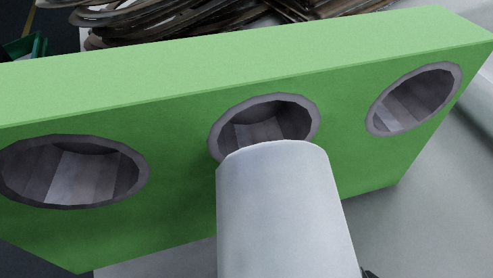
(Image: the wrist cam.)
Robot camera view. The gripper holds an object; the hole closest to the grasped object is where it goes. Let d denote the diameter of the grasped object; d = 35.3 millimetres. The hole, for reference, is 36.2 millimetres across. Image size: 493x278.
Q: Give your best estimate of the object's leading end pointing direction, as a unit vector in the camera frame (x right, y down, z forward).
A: [-0.13, -0.82, 0.56]
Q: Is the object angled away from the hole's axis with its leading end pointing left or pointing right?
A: right
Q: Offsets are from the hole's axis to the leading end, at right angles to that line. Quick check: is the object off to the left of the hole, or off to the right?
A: It's off to the left.
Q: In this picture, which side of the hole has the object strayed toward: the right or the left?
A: It has strayed toward the left.
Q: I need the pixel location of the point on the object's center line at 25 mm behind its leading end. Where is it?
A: (284, 250)
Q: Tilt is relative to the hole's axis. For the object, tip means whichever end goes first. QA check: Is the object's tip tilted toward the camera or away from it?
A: The tip is tilted 12° toward the camera.
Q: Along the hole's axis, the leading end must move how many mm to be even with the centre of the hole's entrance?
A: 12.6 mm
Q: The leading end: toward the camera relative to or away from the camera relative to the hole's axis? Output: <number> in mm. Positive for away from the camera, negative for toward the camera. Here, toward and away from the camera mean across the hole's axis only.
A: -4.5
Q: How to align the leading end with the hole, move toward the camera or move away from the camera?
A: away
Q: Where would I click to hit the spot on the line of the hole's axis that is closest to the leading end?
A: (275, 165)
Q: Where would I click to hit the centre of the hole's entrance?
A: (266, 135)
